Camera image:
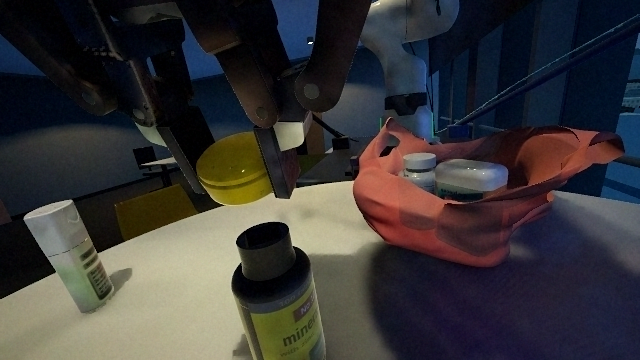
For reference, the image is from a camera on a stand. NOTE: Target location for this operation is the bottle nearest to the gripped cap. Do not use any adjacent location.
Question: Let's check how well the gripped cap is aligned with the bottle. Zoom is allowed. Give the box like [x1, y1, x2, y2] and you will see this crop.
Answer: [170, 150, 360, 340]
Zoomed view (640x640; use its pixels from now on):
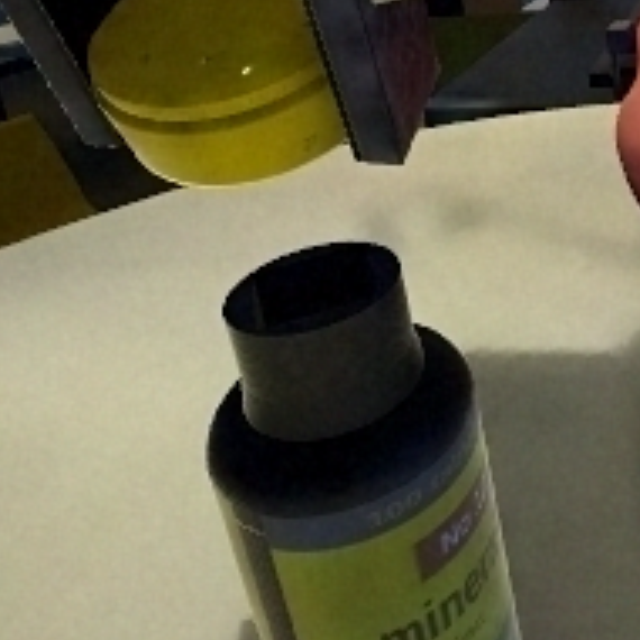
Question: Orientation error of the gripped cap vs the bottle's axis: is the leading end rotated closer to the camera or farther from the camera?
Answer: farther
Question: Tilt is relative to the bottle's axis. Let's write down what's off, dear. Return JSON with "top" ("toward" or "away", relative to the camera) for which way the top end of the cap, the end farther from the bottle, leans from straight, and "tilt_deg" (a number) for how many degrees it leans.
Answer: {"top": "toward", "tilt_deg": 24.4}
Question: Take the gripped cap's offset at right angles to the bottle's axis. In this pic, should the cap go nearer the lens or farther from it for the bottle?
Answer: Farther
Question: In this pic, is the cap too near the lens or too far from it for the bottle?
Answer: Too near
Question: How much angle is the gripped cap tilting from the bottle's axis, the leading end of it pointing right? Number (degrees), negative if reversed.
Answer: +7.9
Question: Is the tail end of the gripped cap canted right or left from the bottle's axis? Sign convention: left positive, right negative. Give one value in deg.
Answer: +7.9
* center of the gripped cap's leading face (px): (262,87)
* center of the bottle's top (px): (313,283)
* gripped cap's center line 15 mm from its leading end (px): (227,8)
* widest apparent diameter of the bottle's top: 186 px
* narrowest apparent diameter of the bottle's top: 82 px
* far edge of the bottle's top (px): (304,247)
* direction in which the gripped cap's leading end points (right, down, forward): [0.11, 0.73, 0.68]
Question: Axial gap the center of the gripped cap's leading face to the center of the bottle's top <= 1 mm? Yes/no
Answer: no
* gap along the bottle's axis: 39.2 mm
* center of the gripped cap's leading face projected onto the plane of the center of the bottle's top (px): (315,310)
